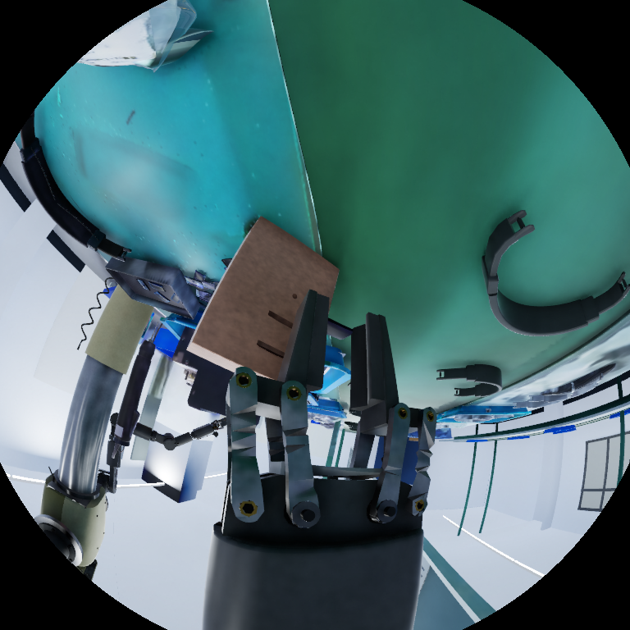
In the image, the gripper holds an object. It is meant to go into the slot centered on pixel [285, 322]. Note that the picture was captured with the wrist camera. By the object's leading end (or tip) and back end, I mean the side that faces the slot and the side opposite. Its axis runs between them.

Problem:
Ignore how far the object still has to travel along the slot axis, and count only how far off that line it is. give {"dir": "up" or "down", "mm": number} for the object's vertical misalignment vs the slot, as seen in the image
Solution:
{"dir": "down", "mm": 16}

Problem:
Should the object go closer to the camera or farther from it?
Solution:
Closer

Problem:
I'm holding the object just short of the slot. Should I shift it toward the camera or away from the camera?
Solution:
I should shift it toward the camera.

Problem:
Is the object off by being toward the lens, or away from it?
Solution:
Away from the lens, 13 mm.

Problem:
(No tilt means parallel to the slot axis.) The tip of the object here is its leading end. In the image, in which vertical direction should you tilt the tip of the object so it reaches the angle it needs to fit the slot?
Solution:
Up

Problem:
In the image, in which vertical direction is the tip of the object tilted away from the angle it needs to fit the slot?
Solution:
Down

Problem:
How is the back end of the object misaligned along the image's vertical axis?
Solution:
Tilted up

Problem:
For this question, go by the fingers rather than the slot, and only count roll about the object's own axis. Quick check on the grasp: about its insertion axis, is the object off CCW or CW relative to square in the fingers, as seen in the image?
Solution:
CW

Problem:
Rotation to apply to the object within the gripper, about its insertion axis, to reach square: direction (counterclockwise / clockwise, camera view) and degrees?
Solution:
counterclockwise, 3°
